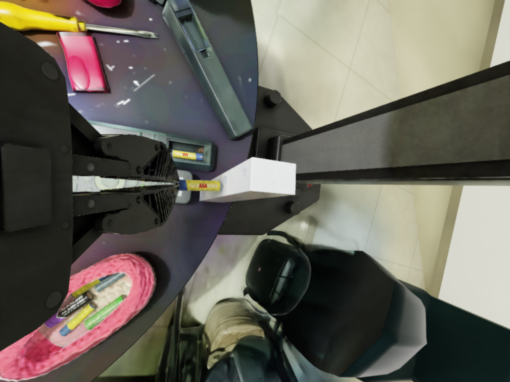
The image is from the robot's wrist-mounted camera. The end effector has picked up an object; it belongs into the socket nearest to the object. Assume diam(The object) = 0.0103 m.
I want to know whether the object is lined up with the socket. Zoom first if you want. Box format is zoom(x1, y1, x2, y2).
zoom(160, 160, 260, 260)
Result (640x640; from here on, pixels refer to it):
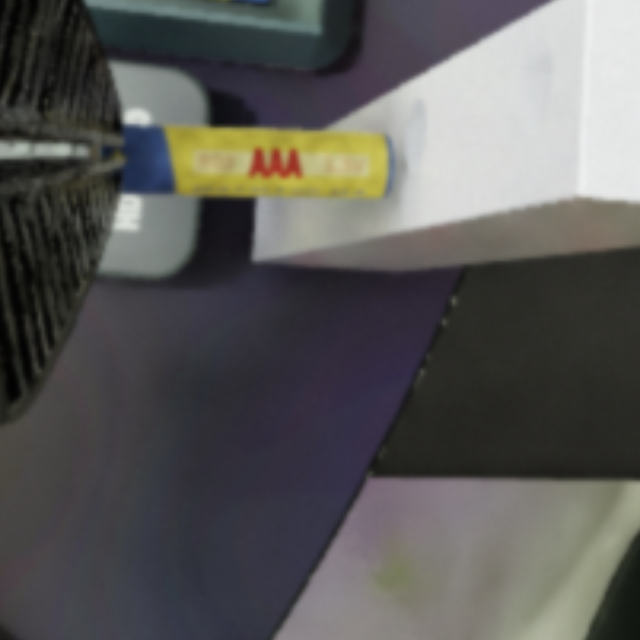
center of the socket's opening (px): [416, 135]
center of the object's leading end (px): [388, 165]
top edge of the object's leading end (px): [389, 133]
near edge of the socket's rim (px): [426, 136]
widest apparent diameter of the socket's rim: 75 px
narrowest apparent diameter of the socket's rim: 20 px
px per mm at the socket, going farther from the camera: 1.7
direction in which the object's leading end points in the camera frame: [0.93, 0.02, 0.38]
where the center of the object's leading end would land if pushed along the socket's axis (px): [401, 167]
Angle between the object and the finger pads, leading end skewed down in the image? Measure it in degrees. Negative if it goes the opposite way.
1
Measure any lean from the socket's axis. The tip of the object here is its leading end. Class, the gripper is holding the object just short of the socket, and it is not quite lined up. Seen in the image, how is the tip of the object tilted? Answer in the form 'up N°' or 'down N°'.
up 4°
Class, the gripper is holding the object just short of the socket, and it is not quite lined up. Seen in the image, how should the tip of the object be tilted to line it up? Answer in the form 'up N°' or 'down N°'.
down 4°
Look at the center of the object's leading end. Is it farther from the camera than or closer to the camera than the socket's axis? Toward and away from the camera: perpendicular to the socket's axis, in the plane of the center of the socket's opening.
farther
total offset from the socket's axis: 8.8 mm
